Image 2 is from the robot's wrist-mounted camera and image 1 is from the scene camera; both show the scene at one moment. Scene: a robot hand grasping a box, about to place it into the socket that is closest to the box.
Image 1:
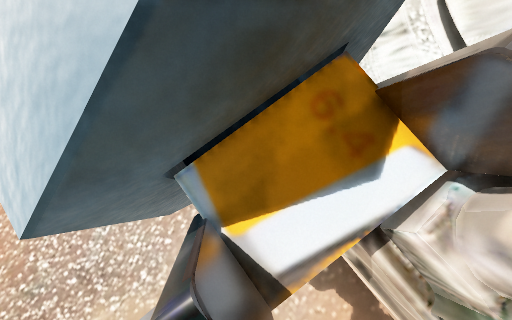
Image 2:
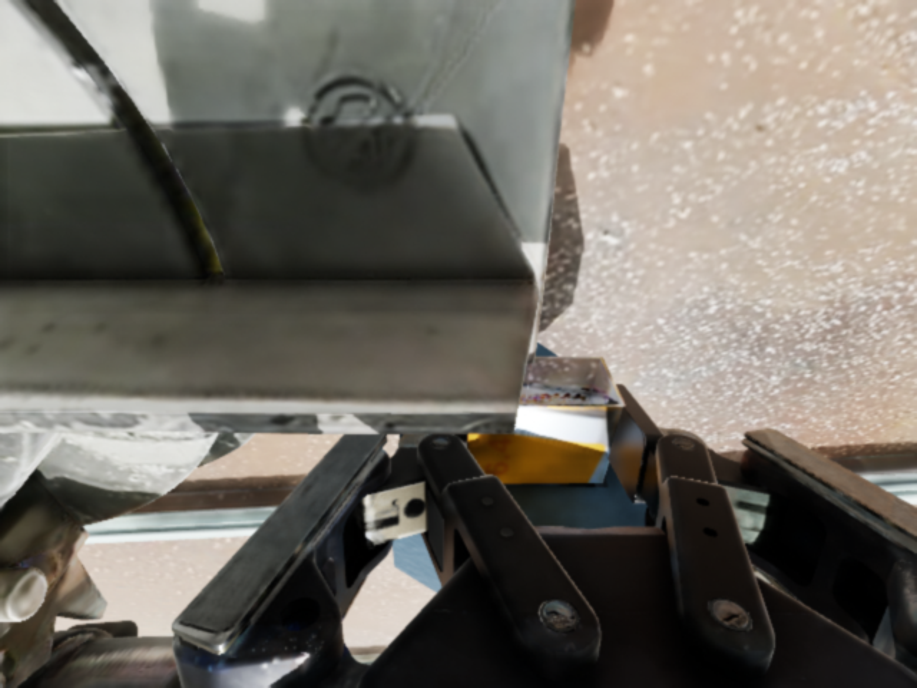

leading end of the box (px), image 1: [262, 127]
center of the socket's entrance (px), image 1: [260, 127]
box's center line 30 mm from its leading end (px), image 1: [328, 213]
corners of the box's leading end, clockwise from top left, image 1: [173, 176], [346, 49], [317, 96], [204, 180]
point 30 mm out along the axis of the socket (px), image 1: [325, 209]
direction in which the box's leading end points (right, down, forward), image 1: [-0.60, -0.79, 0.11]
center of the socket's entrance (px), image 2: [524, 451]
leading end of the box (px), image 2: [525, 455]
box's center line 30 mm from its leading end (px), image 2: [536, 390]
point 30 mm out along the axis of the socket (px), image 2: [534, 390]
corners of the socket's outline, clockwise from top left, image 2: [451, 419], [589, 422], [608, 487], [449, 484]
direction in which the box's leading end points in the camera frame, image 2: [-0.04, 0.82, 0.57]
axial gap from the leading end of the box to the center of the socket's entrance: 1 mm
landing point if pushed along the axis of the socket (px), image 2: [525, 456]
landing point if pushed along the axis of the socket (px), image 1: [259, 124]
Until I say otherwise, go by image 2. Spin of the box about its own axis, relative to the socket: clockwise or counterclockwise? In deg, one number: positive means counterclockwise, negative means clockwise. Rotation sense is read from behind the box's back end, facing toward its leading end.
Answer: 2
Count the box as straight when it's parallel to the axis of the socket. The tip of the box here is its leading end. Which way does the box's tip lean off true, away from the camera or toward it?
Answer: Toward
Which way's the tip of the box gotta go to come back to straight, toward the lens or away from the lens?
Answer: Away
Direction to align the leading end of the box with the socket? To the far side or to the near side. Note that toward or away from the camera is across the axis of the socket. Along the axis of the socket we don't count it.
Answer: far side
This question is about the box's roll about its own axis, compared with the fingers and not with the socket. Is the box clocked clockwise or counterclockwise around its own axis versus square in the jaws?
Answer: counterclockwise
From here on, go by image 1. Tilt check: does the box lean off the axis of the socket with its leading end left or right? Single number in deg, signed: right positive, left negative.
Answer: 1
